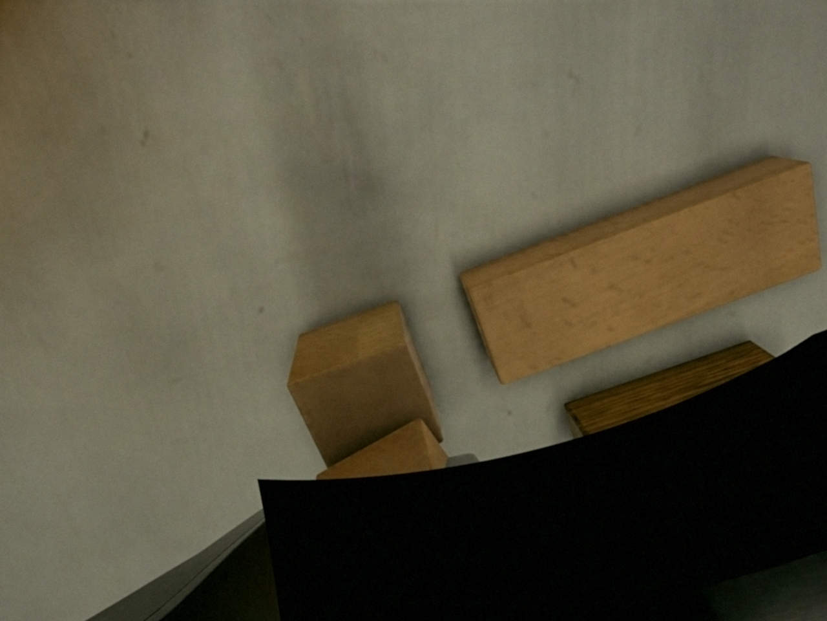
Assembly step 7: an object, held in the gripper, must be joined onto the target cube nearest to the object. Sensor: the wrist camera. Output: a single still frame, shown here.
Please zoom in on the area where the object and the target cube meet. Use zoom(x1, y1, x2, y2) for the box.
zoom(110, 231, 500, 621)
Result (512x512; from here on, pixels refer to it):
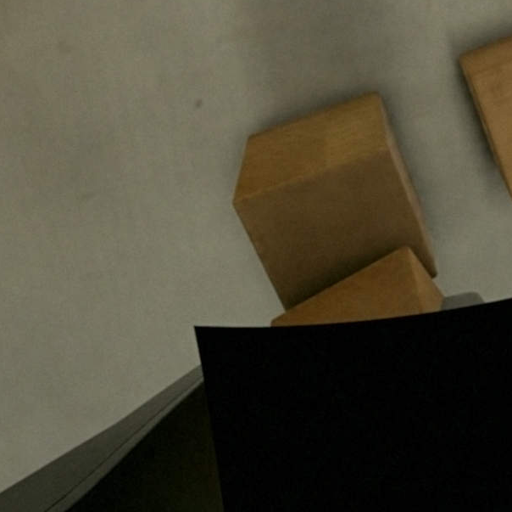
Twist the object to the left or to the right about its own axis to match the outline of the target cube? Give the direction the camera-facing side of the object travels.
Right
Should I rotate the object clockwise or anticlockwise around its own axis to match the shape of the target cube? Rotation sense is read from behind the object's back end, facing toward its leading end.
Clockwise
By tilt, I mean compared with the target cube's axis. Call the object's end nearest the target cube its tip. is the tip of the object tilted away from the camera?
no
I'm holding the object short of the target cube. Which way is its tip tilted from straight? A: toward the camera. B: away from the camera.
A
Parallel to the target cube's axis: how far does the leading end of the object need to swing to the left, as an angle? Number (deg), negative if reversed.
-2
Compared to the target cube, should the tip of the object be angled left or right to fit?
Right.
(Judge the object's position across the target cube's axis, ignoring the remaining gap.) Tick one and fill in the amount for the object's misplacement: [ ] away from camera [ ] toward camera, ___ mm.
Away from camera, 18.9 mm
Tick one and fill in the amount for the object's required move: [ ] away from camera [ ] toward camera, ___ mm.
Toward camera, 18.9 mm
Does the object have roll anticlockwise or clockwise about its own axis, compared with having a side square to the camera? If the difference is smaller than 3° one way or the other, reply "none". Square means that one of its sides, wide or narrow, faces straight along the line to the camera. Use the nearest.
Anticlockwise
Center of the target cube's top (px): (338, 241)
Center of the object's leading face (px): (378, 333)
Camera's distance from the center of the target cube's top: 14.7 cm
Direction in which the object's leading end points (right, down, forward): [-0.11, -0.40, 0.91]
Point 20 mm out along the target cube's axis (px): (339, 306)
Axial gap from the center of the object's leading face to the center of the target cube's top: 3.0 mm
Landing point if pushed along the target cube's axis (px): (377, 324)
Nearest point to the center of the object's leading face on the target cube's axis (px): (338, 250)
